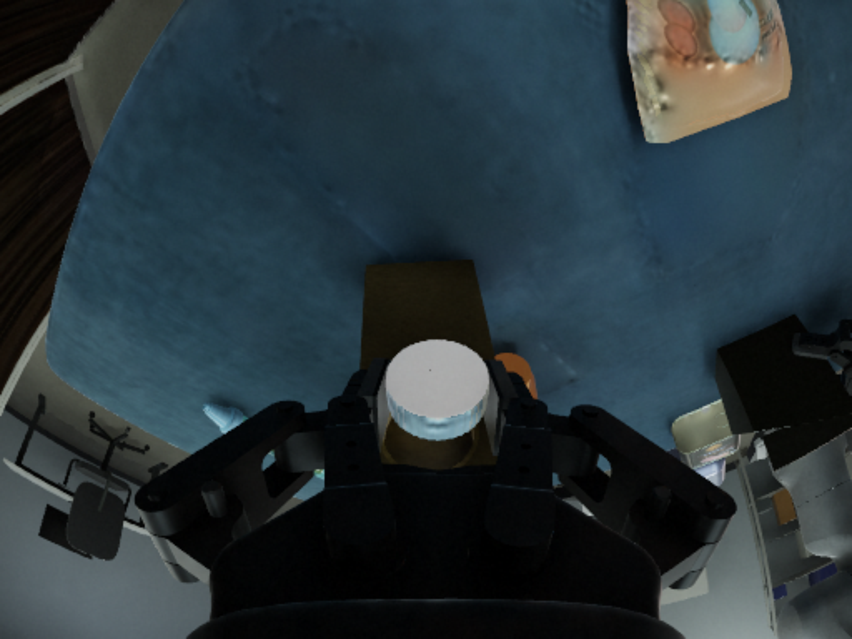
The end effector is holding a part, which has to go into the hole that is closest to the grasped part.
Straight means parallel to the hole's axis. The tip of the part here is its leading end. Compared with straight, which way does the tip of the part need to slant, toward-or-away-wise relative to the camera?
Away from the camera

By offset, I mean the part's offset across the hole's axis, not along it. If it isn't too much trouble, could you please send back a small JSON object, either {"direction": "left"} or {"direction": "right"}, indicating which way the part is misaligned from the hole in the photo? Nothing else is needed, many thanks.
{"direction": "right"}

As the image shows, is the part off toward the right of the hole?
Yes

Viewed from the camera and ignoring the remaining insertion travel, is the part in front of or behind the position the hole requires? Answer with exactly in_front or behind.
behind

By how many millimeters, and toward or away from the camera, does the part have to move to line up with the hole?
4.2 mm toward the camera.

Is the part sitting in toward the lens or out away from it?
out
